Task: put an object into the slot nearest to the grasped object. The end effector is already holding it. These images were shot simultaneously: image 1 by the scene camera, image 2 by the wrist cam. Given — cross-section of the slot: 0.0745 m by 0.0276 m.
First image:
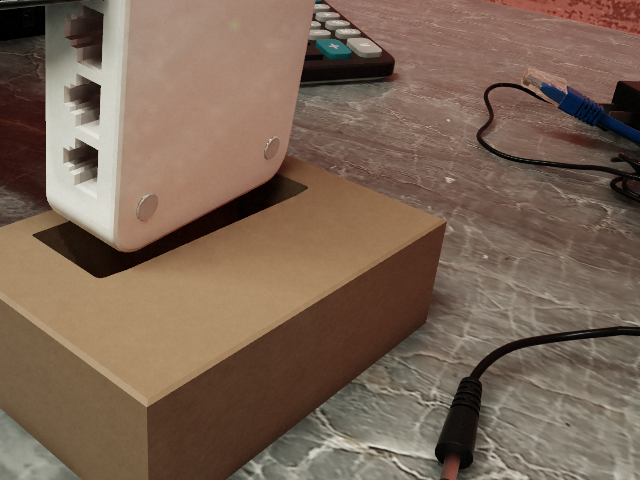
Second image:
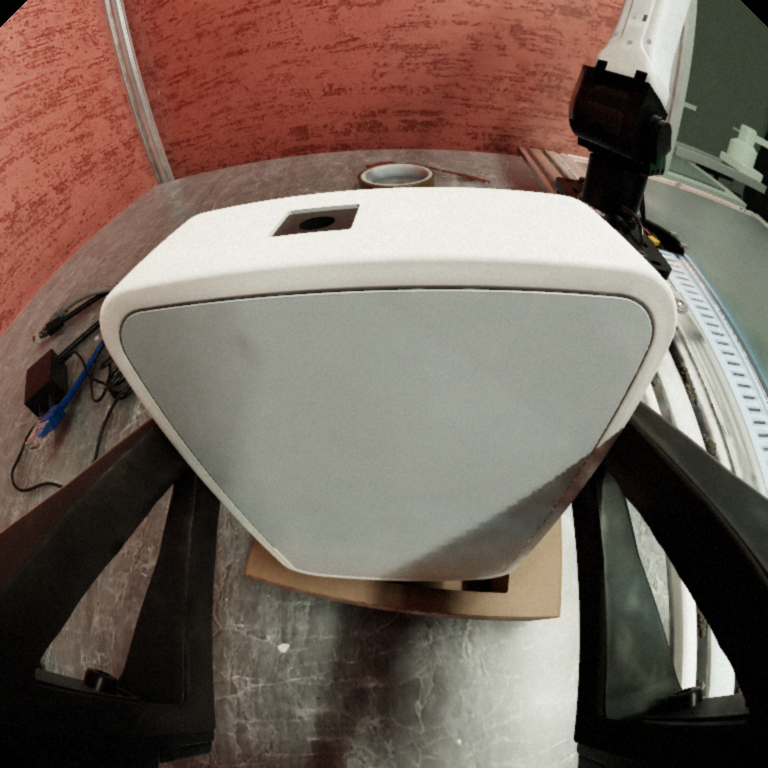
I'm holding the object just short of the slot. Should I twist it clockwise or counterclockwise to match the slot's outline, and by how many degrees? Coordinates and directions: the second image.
Clockwise, 7 degrees.
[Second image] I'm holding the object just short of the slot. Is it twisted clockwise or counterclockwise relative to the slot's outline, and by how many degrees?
Counterclockwise, 7 degrees.
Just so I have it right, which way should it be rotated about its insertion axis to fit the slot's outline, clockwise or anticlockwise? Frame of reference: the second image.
Clockwise
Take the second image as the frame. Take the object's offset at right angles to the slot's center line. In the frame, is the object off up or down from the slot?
down
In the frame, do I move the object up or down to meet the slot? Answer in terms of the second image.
up
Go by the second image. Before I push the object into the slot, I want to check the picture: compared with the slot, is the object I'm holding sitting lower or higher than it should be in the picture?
lower
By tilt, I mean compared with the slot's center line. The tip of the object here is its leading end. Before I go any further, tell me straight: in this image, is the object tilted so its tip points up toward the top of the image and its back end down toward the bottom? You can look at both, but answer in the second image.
No
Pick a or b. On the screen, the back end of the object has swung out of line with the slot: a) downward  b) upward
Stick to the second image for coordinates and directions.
b
